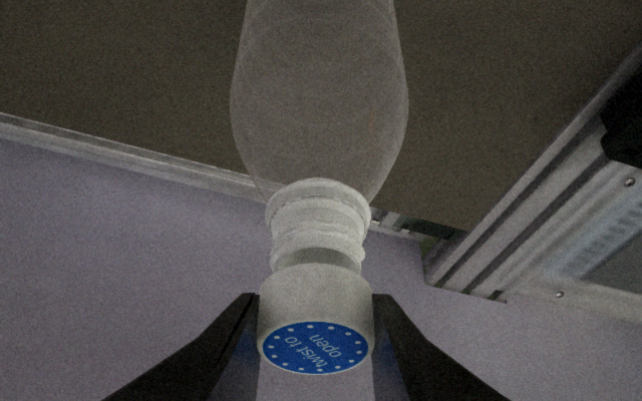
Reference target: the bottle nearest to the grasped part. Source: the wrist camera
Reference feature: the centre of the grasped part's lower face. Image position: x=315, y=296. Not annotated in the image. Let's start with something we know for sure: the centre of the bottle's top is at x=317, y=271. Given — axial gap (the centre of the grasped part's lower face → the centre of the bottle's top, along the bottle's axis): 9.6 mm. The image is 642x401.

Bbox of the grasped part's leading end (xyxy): [259, 262, 372, 326]
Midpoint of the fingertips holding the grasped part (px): x=315, y=289
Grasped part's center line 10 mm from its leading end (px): x=315, y=330
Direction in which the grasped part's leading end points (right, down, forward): [0.00, -0.73, 0.69]
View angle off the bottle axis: 55°
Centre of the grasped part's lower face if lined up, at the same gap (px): x=316, y=301
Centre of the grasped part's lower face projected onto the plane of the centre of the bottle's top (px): x=316, y=267

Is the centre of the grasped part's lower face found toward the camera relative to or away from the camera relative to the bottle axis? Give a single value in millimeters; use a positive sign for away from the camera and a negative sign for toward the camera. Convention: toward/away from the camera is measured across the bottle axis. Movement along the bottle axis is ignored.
-2.0
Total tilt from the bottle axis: 1°
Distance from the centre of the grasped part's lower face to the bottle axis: 2.0 mm
